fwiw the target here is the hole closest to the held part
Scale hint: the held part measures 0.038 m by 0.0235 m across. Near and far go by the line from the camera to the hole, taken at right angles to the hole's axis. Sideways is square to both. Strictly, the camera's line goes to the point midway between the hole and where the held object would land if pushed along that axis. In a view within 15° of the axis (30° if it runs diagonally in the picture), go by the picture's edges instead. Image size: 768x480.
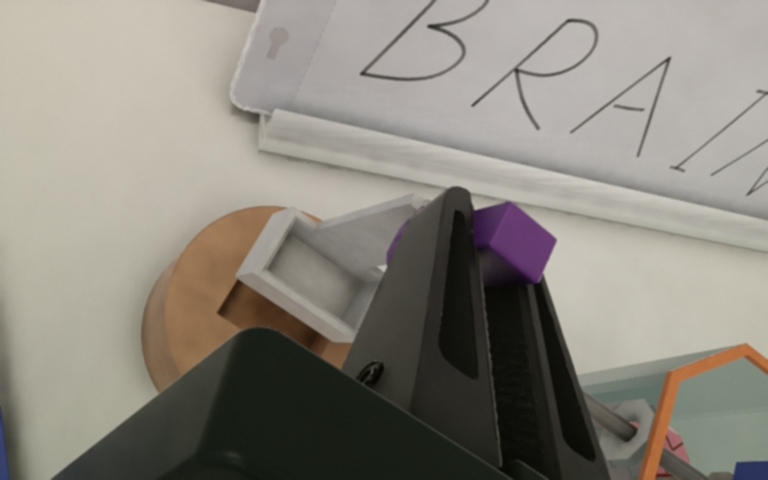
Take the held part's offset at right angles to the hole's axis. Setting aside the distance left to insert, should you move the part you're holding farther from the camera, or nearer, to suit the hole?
Farther
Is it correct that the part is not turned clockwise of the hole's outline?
Yes
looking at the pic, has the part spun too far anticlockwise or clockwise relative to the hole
anticlockwise
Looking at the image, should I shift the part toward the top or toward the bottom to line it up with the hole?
Shift it toward the bottom of the image.
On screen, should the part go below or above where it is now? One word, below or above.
below
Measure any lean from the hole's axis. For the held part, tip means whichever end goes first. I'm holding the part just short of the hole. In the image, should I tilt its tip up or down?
Down
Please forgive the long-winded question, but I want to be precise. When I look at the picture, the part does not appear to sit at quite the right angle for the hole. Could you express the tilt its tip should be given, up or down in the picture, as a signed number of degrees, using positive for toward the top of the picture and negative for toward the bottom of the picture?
-9°
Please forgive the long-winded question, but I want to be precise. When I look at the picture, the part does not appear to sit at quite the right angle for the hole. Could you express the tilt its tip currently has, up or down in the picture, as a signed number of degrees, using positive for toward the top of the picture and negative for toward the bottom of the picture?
+9°
